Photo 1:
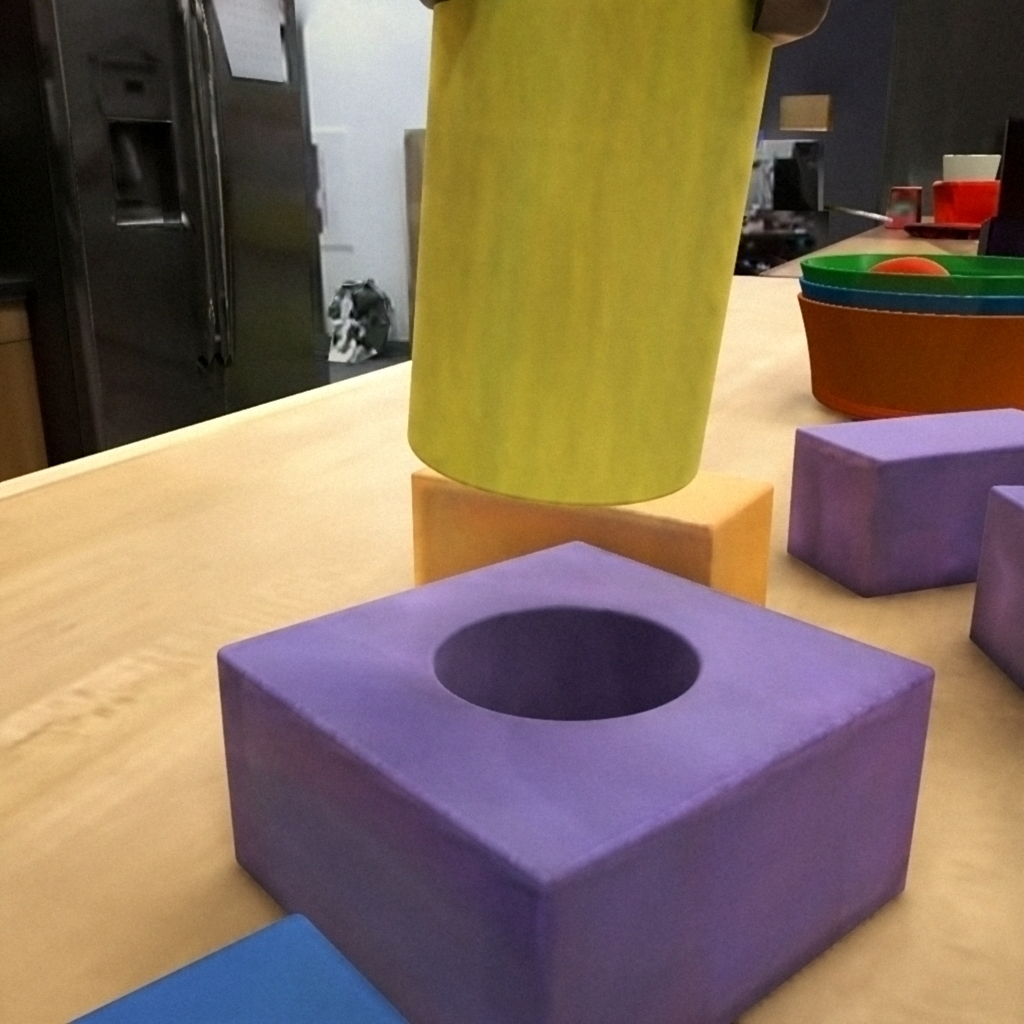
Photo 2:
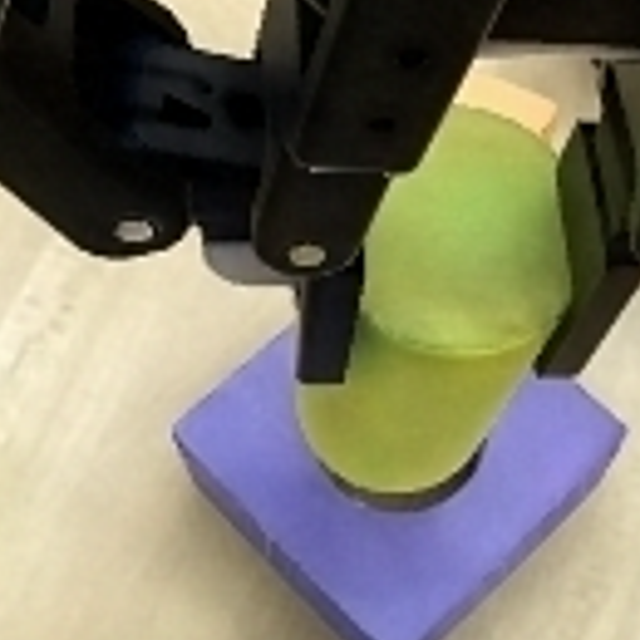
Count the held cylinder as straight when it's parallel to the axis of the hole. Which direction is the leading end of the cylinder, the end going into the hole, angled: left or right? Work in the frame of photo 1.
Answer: left
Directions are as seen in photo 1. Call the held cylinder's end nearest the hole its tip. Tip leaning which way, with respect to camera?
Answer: Away from the camera.
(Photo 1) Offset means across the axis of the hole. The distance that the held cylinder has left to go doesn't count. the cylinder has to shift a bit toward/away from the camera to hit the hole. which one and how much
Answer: away, 6.8 mm
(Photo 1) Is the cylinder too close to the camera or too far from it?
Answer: Too close
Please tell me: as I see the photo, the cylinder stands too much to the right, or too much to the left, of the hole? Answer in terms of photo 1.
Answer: Too much to the left
